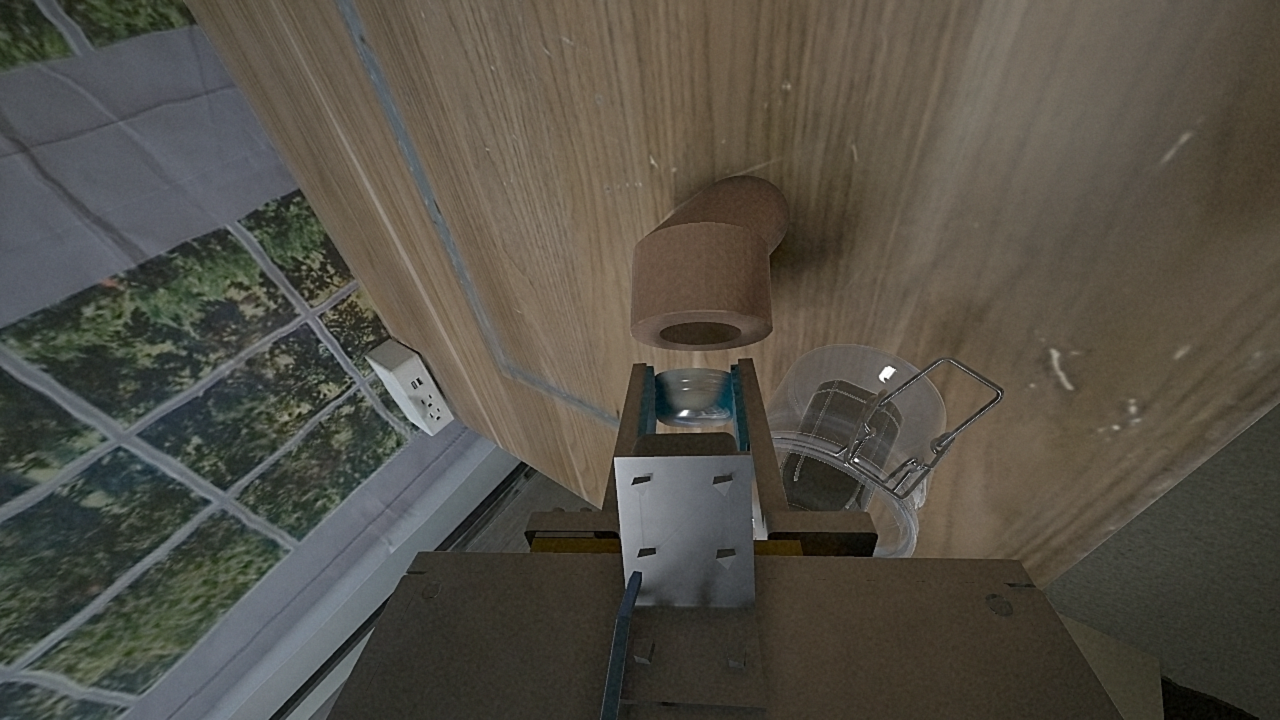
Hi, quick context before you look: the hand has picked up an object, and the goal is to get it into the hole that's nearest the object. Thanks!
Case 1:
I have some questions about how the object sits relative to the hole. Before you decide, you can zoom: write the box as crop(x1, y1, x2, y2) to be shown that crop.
crop(620, 320, 790, 490)
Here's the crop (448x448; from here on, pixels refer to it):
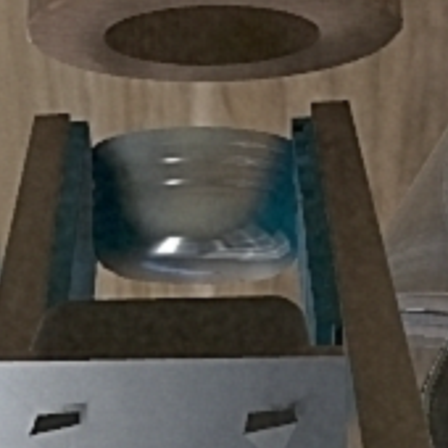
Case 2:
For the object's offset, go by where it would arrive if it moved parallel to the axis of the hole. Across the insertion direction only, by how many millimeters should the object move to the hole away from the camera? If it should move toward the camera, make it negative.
-3.5 mm
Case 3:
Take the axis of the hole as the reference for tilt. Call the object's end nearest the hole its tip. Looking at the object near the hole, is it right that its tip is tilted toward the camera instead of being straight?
No
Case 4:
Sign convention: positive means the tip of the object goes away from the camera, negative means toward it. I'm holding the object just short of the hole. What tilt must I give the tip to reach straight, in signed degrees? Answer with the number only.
-2
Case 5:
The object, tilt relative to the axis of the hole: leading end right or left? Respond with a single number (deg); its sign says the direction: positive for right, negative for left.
-1
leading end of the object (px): [193, 151]
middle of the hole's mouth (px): [210, 37]
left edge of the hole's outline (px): [103, 39]
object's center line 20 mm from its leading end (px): [196, 273]
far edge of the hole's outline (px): [210, 65]
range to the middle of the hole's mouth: 19.9 cm
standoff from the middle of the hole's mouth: 1.83 cm
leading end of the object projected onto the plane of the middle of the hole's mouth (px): [192, 44]
